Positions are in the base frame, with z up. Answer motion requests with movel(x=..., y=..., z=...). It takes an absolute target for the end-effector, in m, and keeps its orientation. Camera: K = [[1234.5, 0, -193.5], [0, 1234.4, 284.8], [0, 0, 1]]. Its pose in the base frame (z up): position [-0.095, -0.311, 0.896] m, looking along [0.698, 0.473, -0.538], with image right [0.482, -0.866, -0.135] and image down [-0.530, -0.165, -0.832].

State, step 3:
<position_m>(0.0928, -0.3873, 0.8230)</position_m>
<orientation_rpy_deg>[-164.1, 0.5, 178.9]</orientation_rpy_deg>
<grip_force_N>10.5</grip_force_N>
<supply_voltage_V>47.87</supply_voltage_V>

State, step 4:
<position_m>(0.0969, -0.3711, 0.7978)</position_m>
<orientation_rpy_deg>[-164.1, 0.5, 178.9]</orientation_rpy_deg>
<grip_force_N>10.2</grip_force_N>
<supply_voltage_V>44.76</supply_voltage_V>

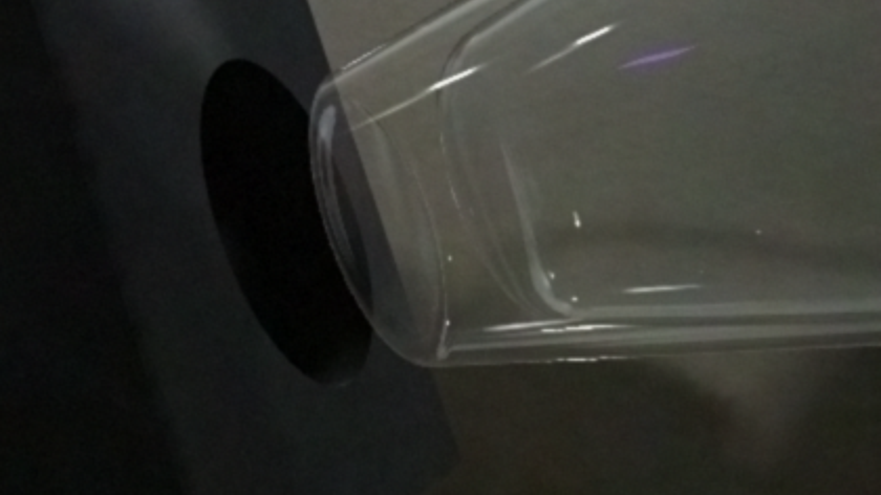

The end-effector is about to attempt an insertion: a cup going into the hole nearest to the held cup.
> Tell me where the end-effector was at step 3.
(0.0928, -0.3873, 0.8230)
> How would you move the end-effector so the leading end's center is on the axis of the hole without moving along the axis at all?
movel(x=0.0980, y=-0.3690, z=0.8014)
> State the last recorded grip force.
10.2 N
